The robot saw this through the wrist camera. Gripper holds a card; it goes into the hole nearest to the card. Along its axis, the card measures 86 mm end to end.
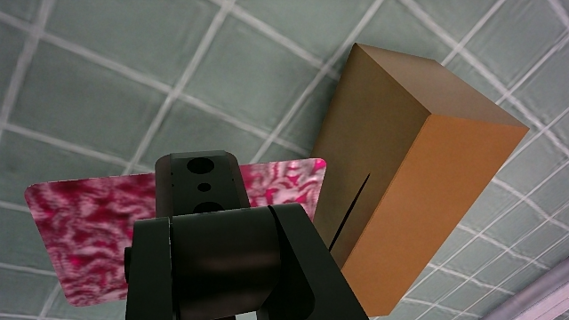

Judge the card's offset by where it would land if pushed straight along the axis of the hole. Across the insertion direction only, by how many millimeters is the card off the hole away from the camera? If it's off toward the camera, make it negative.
-7 mm
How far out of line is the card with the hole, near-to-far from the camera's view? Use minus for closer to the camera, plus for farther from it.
-7 mm
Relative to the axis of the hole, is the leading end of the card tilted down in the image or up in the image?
Up
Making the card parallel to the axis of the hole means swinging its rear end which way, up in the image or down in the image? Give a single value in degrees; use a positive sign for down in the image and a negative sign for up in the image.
-8
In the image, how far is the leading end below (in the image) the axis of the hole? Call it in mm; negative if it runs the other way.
-3
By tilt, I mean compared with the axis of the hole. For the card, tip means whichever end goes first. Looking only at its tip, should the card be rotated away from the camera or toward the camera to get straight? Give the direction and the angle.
Away from the camera, 5°
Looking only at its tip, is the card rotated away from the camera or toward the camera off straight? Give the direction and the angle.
Toward the camera, 5°
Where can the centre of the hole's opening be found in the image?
[341, 226]
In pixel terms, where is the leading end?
[313, 217]
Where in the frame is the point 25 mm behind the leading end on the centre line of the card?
[248, 227]
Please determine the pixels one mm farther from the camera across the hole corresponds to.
1.3
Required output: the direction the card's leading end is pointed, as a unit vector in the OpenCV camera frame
[0.95, -0.08, 0.30]
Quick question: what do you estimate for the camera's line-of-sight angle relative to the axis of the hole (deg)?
60
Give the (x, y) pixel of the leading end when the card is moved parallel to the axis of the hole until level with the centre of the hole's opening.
[349, 218]
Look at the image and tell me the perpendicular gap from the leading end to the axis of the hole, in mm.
7
